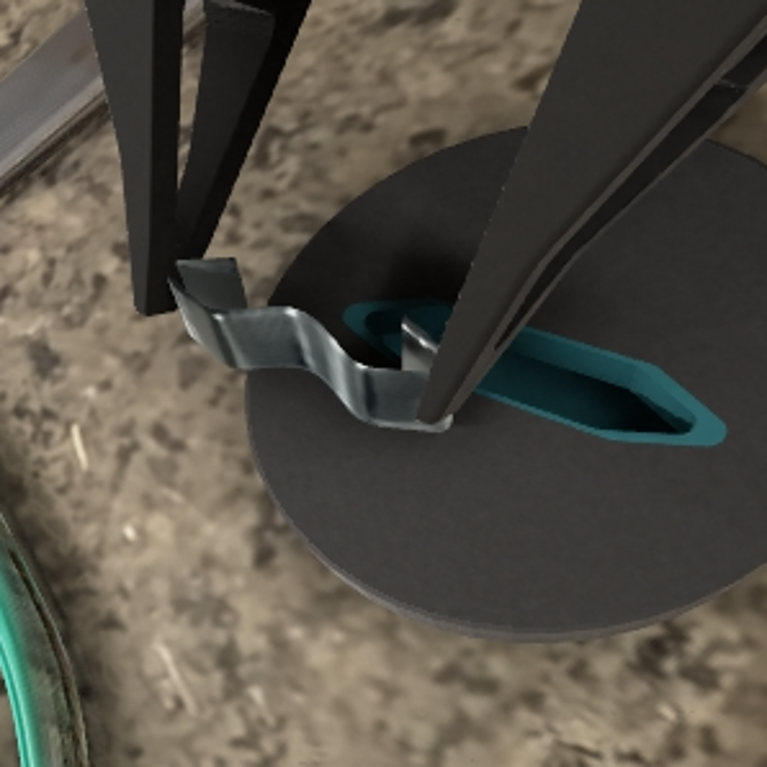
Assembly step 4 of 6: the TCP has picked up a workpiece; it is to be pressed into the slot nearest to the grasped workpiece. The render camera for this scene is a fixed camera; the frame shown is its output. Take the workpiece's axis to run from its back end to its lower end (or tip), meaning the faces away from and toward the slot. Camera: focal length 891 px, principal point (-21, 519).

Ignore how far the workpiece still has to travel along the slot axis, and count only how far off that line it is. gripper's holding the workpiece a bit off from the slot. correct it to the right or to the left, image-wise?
to the right

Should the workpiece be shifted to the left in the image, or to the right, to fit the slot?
It should be shifted to the right.

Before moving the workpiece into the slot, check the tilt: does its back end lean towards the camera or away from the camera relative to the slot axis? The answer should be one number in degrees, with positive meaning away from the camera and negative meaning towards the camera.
5

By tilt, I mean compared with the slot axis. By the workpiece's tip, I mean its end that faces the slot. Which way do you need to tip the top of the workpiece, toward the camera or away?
toward
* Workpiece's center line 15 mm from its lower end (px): (303, 332)
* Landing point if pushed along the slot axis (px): (313, 375)
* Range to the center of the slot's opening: 20.8 cm
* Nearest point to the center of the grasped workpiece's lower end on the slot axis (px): (515, 356)
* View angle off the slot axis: 22°
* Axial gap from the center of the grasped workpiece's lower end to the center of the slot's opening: 4.1 mm
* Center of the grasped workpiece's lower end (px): (309, 368)

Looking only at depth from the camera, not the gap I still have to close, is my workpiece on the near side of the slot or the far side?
It's on the far side.
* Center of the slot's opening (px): (515, 364)

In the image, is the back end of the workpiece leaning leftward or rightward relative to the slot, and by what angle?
Rightward, 7°

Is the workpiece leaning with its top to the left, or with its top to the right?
Top to the right
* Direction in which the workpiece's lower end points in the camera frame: [0.40, 0.34, 0.85]
